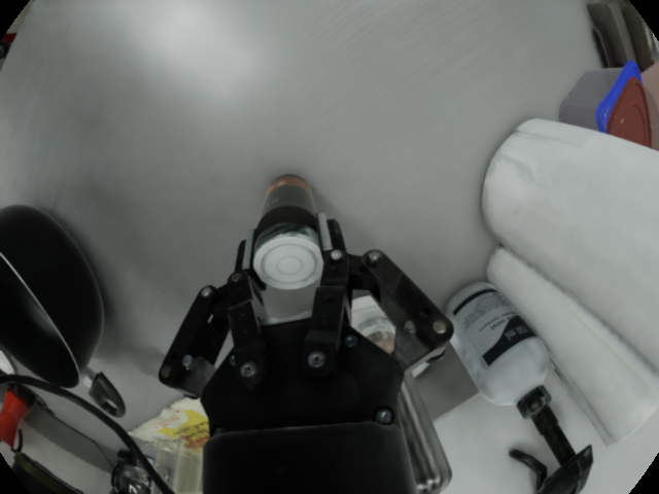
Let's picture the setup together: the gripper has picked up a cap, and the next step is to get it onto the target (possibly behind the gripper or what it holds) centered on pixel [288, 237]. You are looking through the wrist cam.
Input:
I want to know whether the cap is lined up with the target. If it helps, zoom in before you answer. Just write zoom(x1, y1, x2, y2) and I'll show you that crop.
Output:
zoom(220, 180, 350, 310)
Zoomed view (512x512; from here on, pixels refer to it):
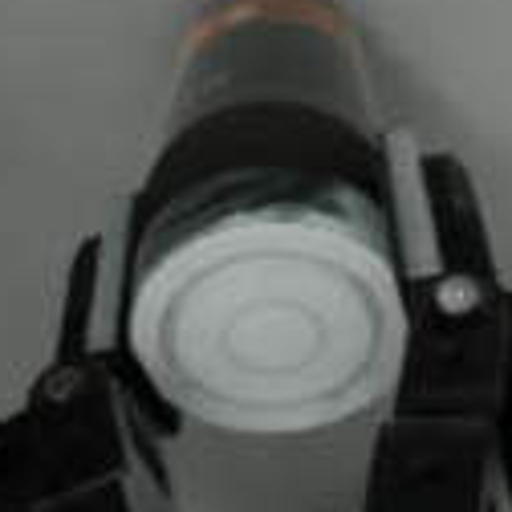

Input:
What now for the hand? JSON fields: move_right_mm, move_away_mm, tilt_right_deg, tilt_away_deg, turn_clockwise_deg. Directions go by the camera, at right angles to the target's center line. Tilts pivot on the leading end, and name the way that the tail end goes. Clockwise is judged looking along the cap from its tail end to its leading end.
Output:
{"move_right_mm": -0.2, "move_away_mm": -4.8, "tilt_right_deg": -2, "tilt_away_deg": -13, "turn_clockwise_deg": 0}

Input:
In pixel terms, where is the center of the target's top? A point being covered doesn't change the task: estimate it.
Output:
(269, 225)

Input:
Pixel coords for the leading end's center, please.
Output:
(270, 278)

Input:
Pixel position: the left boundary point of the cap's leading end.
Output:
(135, 280)

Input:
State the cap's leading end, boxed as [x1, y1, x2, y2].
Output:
[135, 167, 404, 371]

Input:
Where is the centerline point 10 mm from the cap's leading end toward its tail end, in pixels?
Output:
(273, 325)

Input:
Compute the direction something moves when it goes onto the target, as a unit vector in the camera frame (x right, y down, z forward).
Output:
[-0.13, -0.47, 0.87]

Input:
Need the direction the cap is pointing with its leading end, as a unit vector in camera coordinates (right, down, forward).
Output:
[-0.15, -0.66, 0.74]

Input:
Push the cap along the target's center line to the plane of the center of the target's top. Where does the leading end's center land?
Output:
(270, 253)

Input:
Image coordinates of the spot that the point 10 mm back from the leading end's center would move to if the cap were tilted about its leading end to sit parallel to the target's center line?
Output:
(270, 312)
